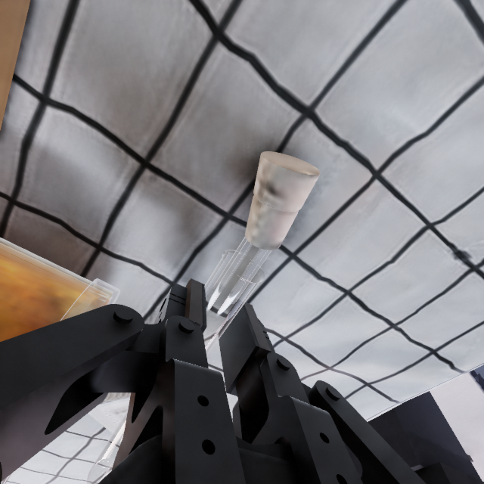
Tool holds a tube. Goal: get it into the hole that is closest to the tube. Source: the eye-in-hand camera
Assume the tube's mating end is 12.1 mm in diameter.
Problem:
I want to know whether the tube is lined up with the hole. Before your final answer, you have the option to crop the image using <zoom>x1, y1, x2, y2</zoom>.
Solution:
<zoom>200, 190, 320, 310</zoom>
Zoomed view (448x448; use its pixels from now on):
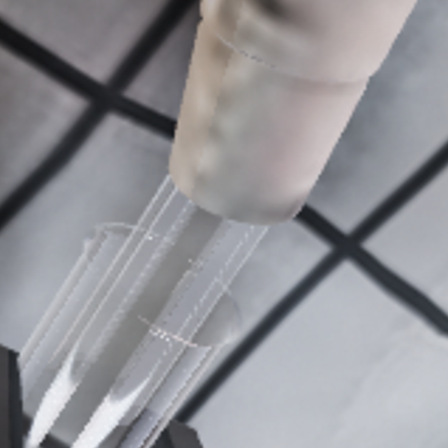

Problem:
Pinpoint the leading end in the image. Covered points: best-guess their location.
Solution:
x=222, y=194

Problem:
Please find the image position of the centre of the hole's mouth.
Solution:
x=233, y=186

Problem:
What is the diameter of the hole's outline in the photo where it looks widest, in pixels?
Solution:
125 px

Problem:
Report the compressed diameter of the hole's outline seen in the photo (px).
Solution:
58 px

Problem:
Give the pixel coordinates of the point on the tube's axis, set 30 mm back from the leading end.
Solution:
x=91, y=390

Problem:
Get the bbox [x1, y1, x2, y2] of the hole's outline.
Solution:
[173, 153, 292, 222]

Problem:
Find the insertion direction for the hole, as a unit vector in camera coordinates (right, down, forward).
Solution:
[0.26, -0.82, -0.50]

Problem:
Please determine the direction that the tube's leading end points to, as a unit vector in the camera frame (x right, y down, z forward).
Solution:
[0.50, -0.79, -0.36]

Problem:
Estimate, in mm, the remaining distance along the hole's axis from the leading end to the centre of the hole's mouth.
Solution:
2.3 mm

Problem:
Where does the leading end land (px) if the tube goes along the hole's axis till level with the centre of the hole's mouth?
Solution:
x=229, y=177

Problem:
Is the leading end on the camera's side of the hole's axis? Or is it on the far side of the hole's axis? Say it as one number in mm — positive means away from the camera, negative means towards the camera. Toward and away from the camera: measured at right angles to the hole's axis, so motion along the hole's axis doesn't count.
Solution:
1.6

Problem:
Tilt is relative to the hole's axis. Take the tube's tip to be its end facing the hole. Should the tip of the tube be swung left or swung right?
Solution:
It should be swung left.

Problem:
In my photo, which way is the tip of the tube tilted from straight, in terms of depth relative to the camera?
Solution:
Away from the camera

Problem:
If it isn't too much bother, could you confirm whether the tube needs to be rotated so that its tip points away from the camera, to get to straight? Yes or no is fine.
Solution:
No
